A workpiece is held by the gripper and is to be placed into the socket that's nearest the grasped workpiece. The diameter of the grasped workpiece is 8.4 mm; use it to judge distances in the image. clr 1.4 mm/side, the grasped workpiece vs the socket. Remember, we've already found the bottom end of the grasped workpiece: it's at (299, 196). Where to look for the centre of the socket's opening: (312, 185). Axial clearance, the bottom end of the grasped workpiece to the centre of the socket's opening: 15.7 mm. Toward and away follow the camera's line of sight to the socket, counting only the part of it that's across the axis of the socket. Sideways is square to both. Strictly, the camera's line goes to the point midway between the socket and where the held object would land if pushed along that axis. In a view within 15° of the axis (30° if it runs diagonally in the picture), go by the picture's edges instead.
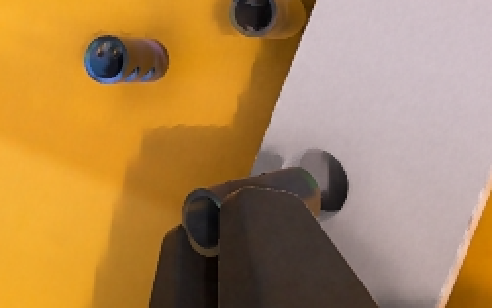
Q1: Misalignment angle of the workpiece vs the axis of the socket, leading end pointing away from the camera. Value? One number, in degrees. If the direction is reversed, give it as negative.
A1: -24
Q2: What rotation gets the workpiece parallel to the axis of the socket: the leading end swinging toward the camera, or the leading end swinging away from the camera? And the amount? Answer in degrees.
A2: away, 24°
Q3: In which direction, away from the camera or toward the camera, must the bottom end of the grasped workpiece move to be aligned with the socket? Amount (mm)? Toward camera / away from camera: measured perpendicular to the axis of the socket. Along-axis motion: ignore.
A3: away, 2.3 mm
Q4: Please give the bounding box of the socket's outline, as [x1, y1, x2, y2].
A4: [277, 148, 348, 222]
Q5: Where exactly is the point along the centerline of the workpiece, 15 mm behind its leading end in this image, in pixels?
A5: (222, 217)
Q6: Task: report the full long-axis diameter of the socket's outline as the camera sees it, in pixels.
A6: 74 px
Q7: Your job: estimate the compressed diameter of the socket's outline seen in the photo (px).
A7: 69 px
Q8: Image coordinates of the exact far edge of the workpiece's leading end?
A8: (279, 208)
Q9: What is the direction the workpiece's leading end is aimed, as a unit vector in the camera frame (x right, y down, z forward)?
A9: [0.63, -0.03, 0.77]
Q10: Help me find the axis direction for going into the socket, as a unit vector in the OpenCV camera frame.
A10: [0.26, 0.05, 0.97]
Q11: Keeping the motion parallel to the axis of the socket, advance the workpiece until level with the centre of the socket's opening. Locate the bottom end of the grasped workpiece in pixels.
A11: (327, 181)
